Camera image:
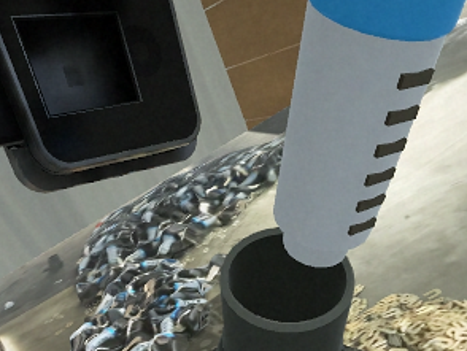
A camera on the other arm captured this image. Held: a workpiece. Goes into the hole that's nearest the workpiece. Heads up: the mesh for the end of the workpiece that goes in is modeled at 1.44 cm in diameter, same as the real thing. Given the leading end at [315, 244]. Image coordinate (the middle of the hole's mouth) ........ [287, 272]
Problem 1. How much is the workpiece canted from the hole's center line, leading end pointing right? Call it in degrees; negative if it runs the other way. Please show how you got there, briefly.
Leading end at [315, 244]
20 mm back along its center line: [351, 111]
If it were straight, that would be at [334, 117]
The difference has a component of 16.9 px right
At about 8.51 px/mm, that's 16.9 / 8.51 = 2.0 mm
Its back end leans asin(2.0 / 20) = 6° that way, so its leading end points left
Answer: -6

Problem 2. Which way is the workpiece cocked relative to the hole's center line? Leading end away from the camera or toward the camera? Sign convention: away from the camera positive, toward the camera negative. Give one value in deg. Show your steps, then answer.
Leading end at [315, 244]
20 mm back along its center line: [351, 111]
If it were straight, that would be at [334, 117]
The difference has a component of 8.7 px away from the camera
At about 4.87 px/mm, that's 8.7 / 4.87 = 1.8 mm
Its back end leans asin(1.8 / 20) = 5° that way, so its leading end points toward the camera
Answer: -5

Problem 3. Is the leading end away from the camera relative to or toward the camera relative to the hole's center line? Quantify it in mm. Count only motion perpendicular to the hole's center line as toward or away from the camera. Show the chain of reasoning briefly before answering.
Leading end at [315, 244], hole at [287, 272]
Gap along the axis ≈ 1.8 mm
Pushed straight in, it lands at [313, 253]
Its miss has a component of 22.0 px away from the camera
Scale that way ≈ 4.76 px/mm
Offset = 22.0 / 4.76 = 4.6 mm
Answer: Away, 4.6 mm
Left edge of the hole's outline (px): [227, 266]
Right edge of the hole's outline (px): [348, 279]
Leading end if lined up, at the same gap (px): [288, 264]
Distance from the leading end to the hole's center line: 5.9 mm
